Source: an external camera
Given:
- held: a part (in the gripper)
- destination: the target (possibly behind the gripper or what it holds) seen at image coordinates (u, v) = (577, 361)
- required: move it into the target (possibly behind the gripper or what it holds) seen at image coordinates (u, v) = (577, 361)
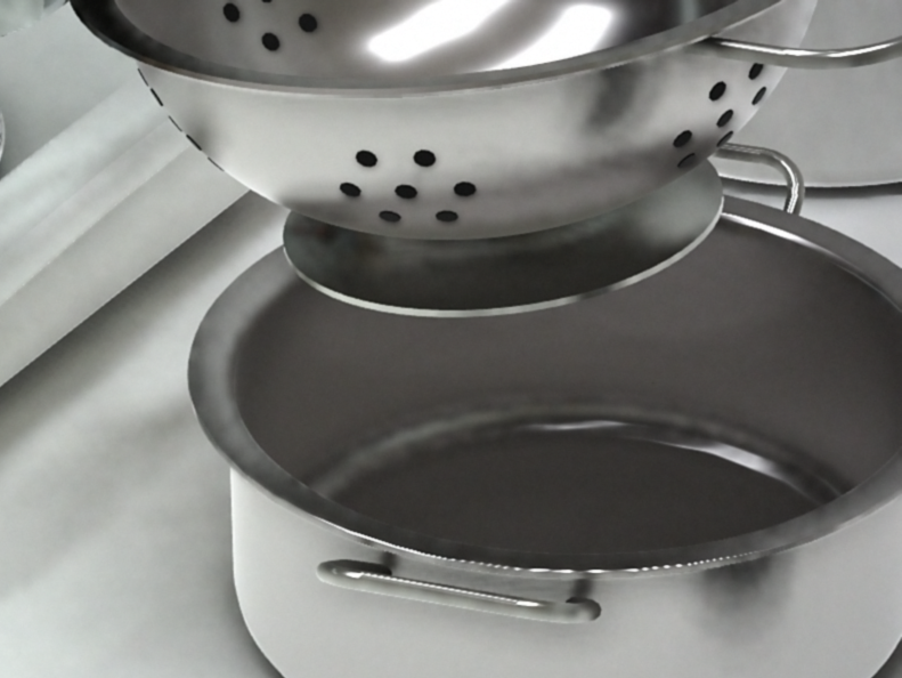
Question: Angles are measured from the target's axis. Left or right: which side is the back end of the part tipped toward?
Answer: Left
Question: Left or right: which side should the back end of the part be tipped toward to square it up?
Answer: Right
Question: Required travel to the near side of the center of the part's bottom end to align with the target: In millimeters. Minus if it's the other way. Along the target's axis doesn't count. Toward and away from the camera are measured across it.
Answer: 4
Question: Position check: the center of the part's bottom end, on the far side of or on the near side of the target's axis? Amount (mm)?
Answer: Far side, 4 mm
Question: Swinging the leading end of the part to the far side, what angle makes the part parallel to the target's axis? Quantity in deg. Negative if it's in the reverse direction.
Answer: 3
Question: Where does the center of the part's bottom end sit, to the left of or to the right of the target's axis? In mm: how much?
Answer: Left, 10 mm
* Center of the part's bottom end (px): (502, 217)
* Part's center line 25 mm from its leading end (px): (481, 37)
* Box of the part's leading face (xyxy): [284, 125, 722, 316]
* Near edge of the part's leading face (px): (498, 315)
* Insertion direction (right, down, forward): [0.02, 0.86, 0.52]
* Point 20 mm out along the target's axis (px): (578, 224)
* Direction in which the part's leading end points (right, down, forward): [0.12, 0.88, 0.46]
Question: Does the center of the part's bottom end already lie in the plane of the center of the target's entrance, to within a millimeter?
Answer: No
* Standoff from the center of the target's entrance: 19 mm
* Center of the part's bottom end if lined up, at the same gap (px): (578, 233)
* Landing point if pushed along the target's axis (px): (502, 344)
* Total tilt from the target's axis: 7°
